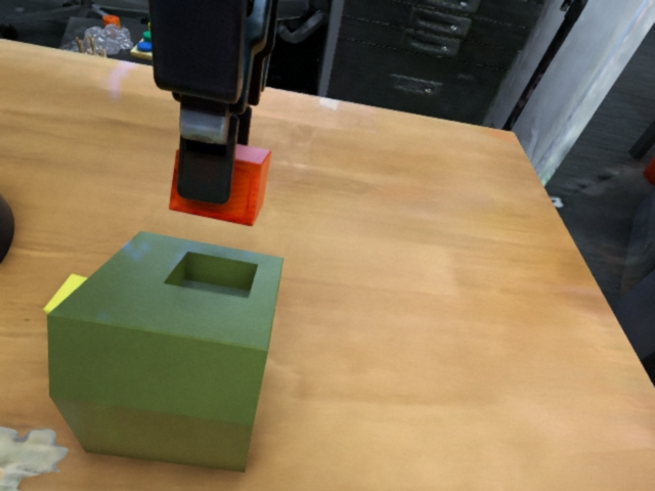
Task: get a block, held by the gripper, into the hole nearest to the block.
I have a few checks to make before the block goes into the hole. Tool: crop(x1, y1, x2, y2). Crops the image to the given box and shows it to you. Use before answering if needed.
crop(110, 140, 320, 350)
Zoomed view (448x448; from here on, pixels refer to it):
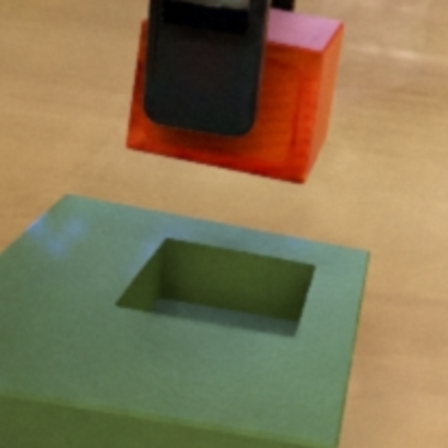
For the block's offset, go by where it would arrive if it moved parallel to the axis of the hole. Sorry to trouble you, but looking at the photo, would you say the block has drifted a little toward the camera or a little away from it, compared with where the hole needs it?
away
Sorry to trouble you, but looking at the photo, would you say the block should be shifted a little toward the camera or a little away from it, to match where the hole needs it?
toward
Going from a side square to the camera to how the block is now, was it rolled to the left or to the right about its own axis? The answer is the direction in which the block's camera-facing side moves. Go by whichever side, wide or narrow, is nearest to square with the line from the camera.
Left
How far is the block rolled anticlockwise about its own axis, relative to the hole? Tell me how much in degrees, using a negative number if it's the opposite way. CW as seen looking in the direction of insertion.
-1
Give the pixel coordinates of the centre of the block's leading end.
[234, 143]
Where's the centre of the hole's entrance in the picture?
[224, 283]
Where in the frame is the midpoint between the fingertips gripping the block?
[220, 106]
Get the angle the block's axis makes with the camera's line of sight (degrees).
72 deg
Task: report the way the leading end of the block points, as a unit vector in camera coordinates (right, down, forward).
[-0.22, 0.91, 0.35]
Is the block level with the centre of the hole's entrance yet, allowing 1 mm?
No
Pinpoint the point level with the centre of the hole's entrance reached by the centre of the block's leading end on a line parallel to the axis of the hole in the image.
[217, 276]
